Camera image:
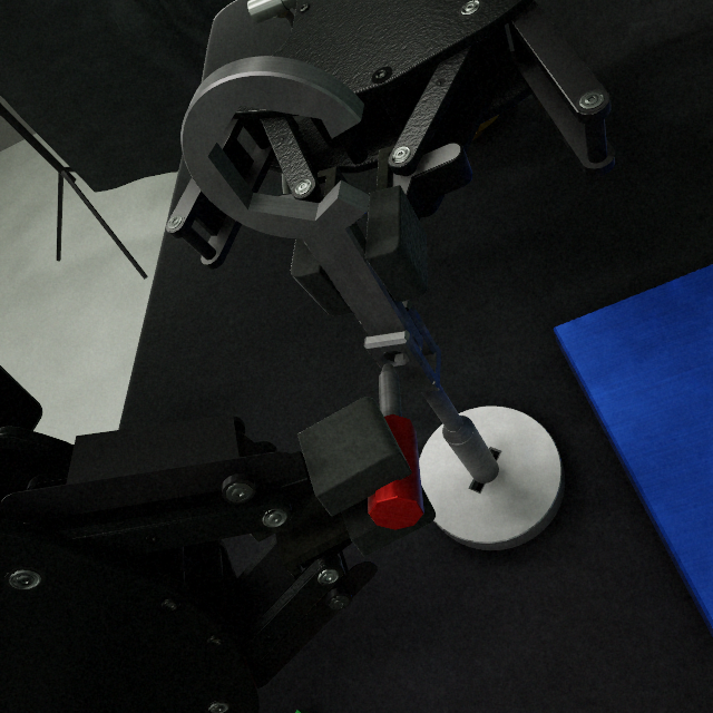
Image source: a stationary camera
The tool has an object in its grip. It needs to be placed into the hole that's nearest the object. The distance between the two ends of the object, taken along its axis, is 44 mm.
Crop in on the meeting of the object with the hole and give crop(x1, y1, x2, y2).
crop(310, 330, 470, 490)
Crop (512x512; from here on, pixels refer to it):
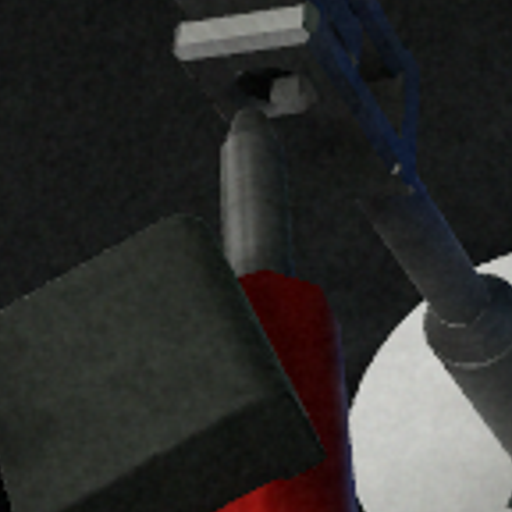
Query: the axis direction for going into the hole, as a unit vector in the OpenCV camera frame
[0.12, -0.85, 0.51]
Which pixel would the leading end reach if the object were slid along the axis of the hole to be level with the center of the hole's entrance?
(253,92)
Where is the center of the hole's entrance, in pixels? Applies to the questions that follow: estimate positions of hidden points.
(271,90)
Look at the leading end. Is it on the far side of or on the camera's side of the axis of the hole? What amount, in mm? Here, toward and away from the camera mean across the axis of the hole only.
Far side, 0.6 mm
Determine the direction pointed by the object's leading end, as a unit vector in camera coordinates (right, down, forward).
[0.01, -0.64, 0.77]
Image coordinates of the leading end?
(250,118)
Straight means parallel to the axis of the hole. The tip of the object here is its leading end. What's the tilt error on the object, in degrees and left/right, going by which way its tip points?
6° left
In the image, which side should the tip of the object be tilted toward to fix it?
Right
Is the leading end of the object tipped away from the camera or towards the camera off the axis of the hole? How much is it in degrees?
Away, 20°
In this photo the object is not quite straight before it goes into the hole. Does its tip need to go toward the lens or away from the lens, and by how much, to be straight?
Toward the lens, 20°
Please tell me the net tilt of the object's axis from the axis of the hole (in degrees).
21°
